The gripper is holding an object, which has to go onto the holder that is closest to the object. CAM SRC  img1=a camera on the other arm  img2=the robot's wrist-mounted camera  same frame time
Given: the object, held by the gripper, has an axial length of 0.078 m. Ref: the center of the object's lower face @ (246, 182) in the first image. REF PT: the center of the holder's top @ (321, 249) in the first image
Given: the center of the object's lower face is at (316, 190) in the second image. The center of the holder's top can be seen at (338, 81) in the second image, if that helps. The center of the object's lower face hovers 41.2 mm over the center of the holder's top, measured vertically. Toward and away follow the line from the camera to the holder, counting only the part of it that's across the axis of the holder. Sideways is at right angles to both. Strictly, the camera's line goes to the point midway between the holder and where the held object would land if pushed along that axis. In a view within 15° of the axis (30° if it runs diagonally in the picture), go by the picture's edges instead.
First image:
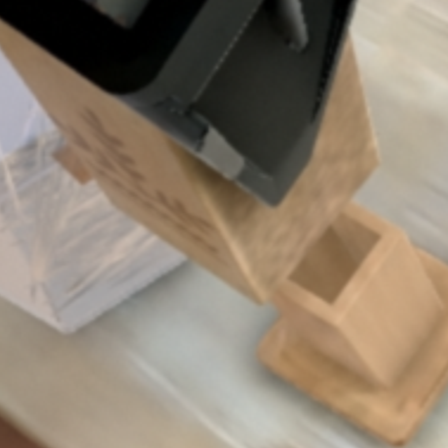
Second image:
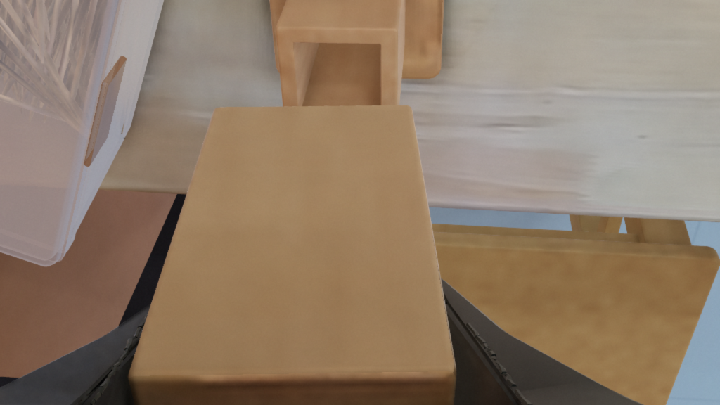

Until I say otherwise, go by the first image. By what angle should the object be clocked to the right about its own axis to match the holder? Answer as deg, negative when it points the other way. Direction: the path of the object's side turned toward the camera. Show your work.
Across its leading end, its midline runs from (184, 256) to (307, 111)
Matched to the holder, that would run from (185, 256) to (306, 111)
So it's rolled about 1° to the left
So: 1

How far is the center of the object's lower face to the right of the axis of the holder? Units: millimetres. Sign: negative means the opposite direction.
-4.9

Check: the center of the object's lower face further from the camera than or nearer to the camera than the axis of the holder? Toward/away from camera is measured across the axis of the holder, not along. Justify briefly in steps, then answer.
The first image: leading end at (246, 182), holder at (321, 249)
The second image: leading end at (316, 190), holder at (338, 81)
Let g be the gap along the axis, d the offset away from the first image's camera, and s the offset to the right in the first image
s ≈ -4.9 mm
In the first image it looks 20.4 mm out along the axis: 0.52 g + 0.85 d + 0.01 s = 20.4
In the second image it looks 0.4 mm across the axis (right is positive): -0.99 d + 0.13 s = 0.4
Solving: g = 41.0 mm, d = -1.0 mm
So: Nearer

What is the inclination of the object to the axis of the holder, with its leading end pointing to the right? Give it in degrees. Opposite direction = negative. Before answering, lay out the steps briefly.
Leading end at (246, 182)
10 mm back along its center line: (235, 158)
If it were straight, that would be at (228, 158)
The difference has a component of 5.7 px to the right
At about 4.8 px/mm, that's 5.7 / 4.8 = 1.2 mm
Its rear end leans asin(1.2 / 10) = 7° that way, so its leading end points to the left
So: -7
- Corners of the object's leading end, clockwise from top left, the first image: (232, 64), (383, 160), (262, 309), (108, 204)
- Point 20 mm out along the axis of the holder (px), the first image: (295, 212)
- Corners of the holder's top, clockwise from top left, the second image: (273, 25), (399, 27), (397, 133), (283, 129)
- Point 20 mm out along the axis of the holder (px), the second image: (329, 121)
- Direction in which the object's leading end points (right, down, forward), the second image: [-0.02, -0.54, 0.84]
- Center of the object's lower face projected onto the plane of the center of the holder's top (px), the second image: (336, 97)
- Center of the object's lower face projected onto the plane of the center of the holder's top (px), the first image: (308, 263)

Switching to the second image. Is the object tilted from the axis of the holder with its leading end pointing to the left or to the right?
Left

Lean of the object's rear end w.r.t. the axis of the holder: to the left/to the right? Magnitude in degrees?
Right, 5 degrees
